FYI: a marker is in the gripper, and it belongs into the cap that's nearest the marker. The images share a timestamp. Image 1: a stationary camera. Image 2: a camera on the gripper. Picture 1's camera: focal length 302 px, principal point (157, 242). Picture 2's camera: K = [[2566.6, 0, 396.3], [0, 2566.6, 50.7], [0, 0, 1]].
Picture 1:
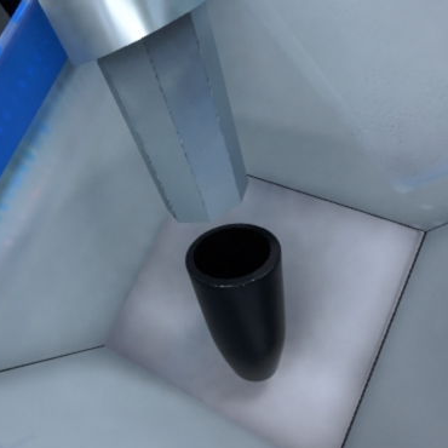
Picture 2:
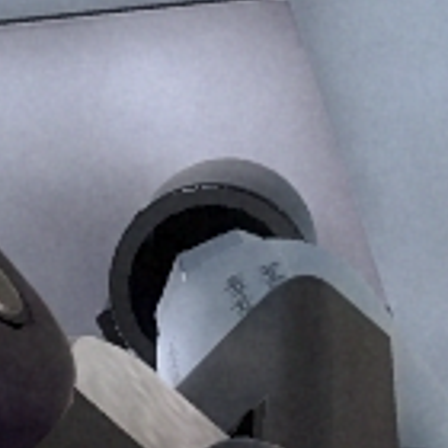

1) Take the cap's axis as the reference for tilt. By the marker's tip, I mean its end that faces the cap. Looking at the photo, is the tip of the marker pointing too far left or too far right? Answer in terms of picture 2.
It's pointing too far left.
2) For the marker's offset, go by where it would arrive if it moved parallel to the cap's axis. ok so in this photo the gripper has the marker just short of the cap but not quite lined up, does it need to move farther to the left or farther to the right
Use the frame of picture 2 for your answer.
farther to the left
